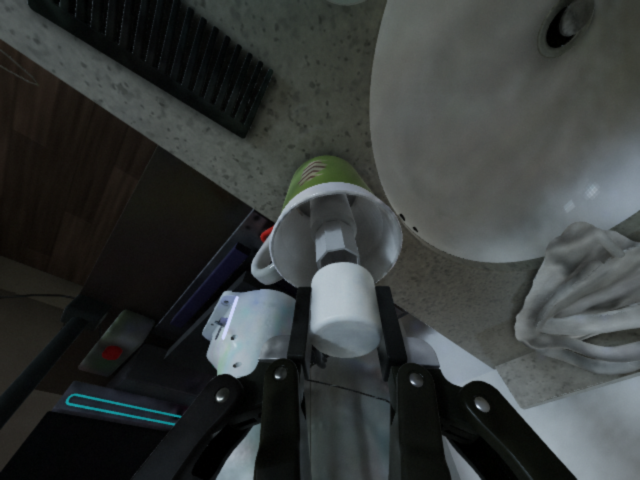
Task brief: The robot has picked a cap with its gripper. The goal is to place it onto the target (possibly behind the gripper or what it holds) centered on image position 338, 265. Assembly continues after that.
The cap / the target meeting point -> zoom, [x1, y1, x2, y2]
[250, 190, 430, 370]
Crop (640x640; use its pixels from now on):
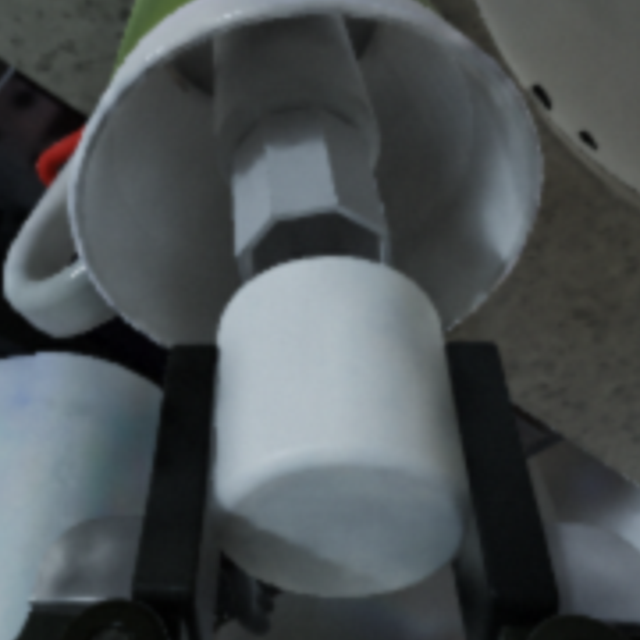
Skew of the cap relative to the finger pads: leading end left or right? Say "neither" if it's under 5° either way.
neither
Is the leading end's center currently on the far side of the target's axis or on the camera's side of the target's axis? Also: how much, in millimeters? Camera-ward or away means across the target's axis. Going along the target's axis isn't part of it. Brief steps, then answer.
Leading end at (327, 330), target at (316, 268)
Gap along the axis ≈ 17.8 mm
Pushed straight on, it lands at (316, 255)
Its miss has a component of 12.1 px towards the camera
Scale that way ≈ 4.2 px/mm
Offset = 12.1 / 4.2 = 2.9 mm
Answer: camera's side, 2.9 mm
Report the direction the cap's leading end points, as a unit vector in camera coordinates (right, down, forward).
[0.04, -0.59, 0.80]
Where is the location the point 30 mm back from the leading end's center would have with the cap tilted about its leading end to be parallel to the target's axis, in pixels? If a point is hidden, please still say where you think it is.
(355, 504)
